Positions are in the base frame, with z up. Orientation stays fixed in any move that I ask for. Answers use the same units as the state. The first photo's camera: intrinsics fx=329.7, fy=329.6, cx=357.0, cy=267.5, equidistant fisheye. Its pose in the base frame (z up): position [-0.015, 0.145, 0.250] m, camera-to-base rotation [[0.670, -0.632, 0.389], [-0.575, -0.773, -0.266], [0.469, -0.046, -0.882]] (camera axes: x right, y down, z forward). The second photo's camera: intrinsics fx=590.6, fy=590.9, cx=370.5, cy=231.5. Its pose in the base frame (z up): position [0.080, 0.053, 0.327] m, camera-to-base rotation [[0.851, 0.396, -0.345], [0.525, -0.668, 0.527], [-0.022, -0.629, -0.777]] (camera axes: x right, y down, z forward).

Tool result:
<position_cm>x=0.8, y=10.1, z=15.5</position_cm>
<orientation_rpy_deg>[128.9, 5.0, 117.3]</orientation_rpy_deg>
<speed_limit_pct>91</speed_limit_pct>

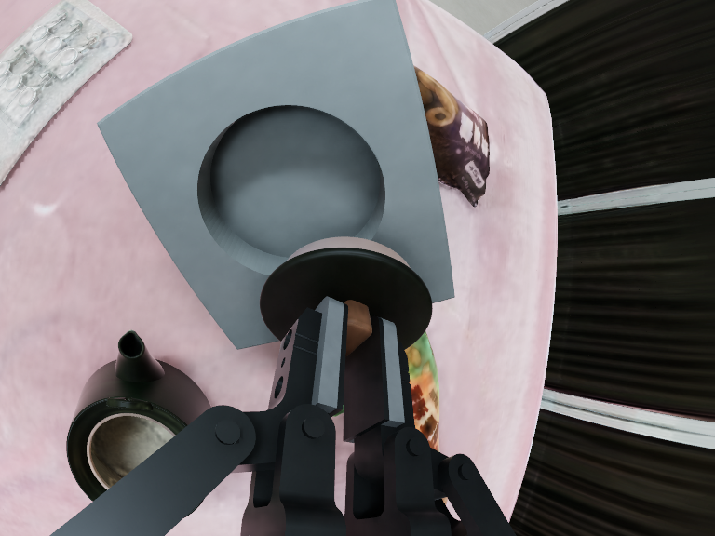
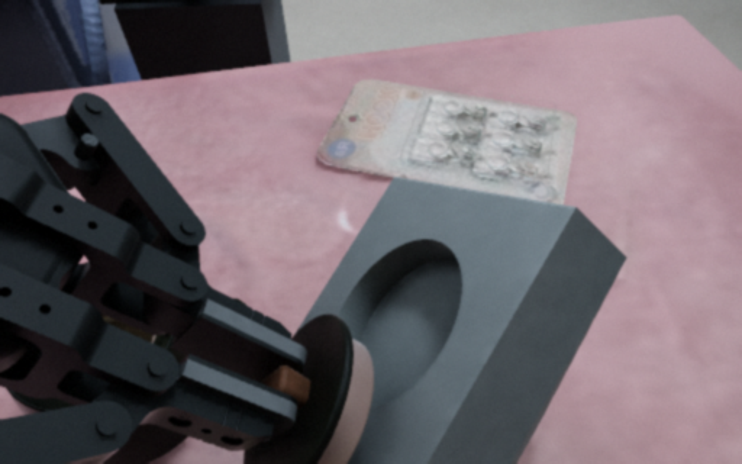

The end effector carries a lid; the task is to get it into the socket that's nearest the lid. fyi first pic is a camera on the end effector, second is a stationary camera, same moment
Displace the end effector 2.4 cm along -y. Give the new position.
x=0.8, y=7.7, z=15.5
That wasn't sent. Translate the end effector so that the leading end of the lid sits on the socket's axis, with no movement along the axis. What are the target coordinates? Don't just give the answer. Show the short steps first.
Now at x=0.8, y=10.1, z=15.5
Move by x=-0.4, y=3.7, z=1.1
x: 0.8 - 0.4 = 0.4
y: 10.1 + 3.7 = 13.8
z: 15.5 + 1.1 = 16.6
Final answer: x=0.4, y=13.8, z=16.6
